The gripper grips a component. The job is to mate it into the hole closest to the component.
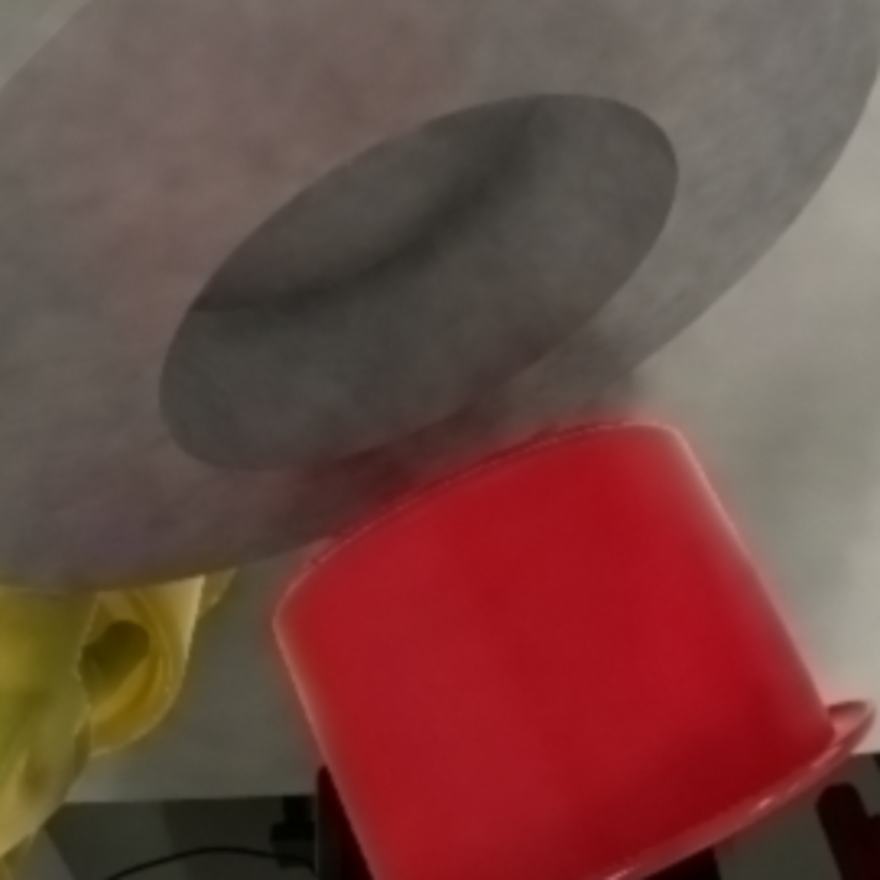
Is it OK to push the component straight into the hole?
No. Swing the component's rear end 4° right, pivoting on its leading end. Shift the component 8.4 mm right and 26.9 mm toward the camera. Then slide it straight in.

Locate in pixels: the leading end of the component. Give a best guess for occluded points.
(474, 523)

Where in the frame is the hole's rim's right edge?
(677, 179)

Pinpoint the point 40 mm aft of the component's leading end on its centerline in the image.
(608, 812)

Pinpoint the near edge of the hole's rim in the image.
(355, 155)

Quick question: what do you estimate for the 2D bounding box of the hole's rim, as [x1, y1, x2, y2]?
[159, 94, 677, 470]

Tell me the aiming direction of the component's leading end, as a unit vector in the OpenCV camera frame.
[-0.41, -0.90, 0.11]

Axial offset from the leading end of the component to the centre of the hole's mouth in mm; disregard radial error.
15.5 mm

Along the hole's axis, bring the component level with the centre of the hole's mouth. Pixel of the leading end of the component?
(417, 424)

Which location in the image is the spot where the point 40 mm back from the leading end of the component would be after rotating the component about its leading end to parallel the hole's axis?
(627, 803)

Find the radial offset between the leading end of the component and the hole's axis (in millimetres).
28.2 mm
